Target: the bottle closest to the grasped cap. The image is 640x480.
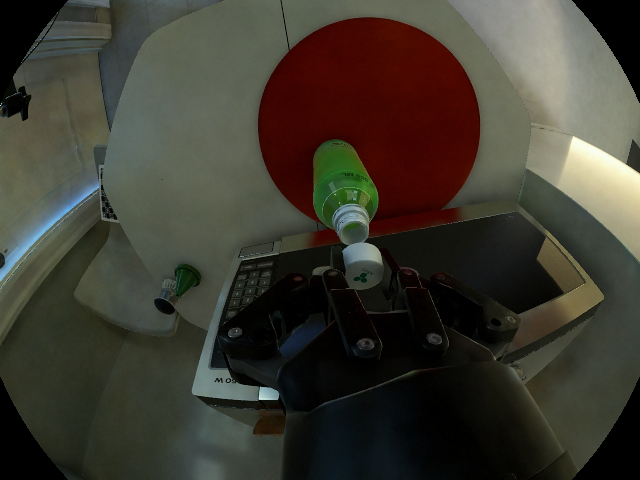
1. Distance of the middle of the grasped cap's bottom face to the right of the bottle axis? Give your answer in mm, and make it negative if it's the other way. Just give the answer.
0.3
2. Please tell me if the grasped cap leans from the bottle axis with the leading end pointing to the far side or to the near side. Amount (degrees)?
near side, 2 deg
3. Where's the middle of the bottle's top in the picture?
(353, 233)
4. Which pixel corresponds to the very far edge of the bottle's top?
(356, 245)
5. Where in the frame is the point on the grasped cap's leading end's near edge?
(356, 242)
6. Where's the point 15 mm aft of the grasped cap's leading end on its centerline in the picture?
(362, 273)
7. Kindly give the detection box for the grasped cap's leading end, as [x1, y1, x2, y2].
[338, 241, 380, 272]
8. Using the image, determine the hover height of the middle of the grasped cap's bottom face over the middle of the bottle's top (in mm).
30.0 mm
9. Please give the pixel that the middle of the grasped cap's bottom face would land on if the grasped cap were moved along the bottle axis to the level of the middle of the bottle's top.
(354, 233)
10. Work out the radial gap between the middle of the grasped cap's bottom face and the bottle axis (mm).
0.3 mm
